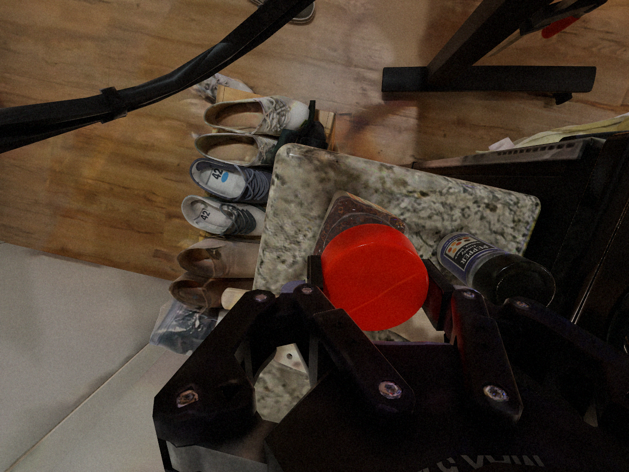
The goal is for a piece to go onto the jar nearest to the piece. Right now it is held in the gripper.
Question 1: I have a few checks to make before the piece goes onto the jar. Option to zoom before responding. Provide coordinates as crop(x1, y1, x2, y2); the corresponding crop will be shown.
crop(300, 190, 470, 360)
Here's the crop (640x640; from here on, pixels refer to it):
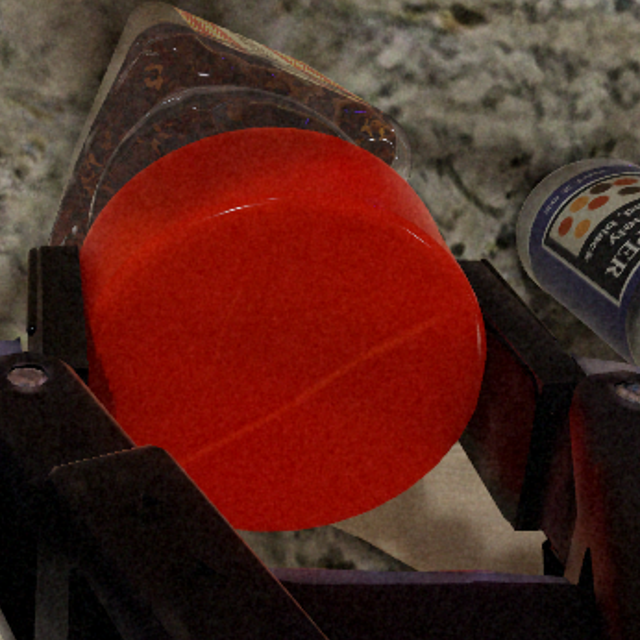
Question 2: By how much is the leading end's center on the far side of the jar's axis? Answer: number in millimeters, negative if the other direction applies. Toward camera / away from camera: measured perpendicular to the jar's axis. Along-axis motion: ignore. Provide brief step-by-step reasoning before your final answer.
Leading end at (255, 295), jar at (244, 265)
Gap along the axis ≈ 8.4 mm
Pushed straight on, it lands at (249, 278)
Its miss has a component of 13.8 px farther from the camera
Scale that way ≈ 6.05 px/mm
Offset = 13.8 / 6.05 = 2.3 mm
Answer: 2.3
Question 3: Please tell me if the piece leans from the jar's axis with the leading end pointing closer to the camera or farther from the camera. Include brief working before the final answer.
If it were straight, the piece would be seen about 19° from end-on
It's seen about 33° from end-on
Its tail end leans 33 - 19 = 14° farther from the camera, so its leading end points closer to the camera
Answer: closer
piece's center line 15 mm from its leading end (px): (271, 352)
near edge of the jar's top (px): (195, 116)
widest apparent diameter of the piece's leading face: 372 px
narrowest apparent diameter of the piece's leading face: 313 px
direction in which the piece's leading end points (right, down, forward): [0.01, -0.43, 0.90]
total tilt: 14°
